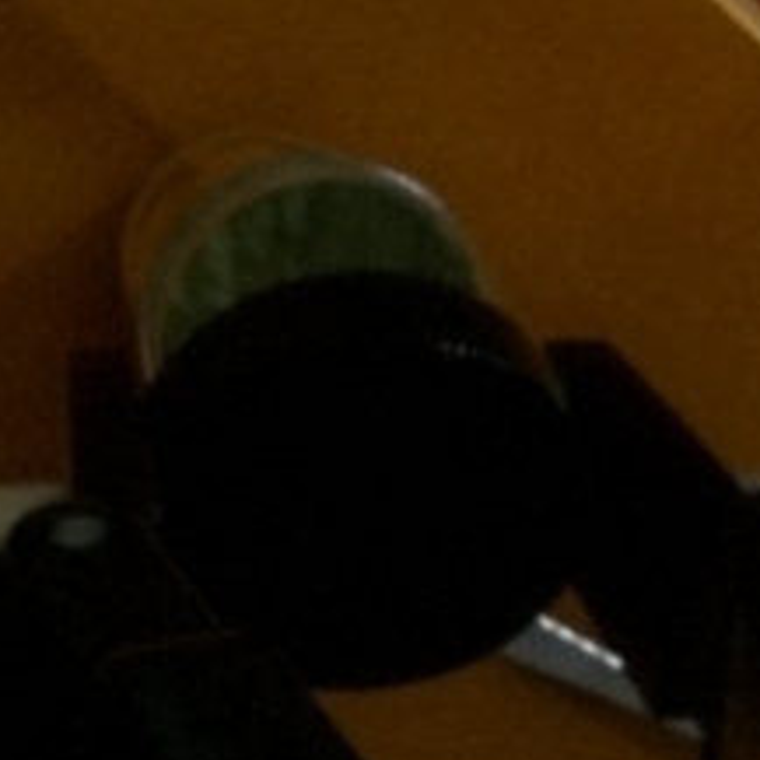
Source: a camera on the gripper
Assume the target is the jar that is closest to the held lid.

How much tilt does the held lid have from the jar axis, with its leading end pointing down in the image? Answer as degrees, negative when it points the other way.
-25
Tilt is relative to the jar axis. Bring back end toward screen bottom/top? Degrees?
Toward screen top, 25°
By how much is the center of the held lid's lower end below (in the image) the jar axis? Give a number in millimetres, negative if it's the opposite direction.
8
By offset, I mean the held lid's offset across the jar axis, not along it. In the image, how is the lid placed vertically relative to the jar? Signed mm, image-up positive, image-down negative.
-8 mm
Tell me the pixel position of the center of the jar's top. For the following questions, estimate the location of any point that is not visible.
[323, 336]
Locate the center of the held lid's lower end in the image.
[344, 451]
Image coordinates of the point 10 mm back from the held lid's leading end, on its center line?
[361, 515]
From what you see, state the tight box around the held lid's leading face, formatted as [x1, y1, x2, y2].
[130, 269, 564, 610]
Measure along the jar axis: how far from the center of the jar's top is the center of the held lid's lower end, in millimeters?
Unclear when looking along the axis: about 11 to 31 mm. A side view would help.
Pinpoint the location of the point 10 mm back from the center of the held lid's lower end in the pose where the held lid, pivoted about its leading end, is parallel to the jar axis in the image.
[362, 476]
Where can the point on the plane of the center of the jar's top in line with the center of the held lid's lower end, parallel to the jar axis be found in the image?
[312, 405]
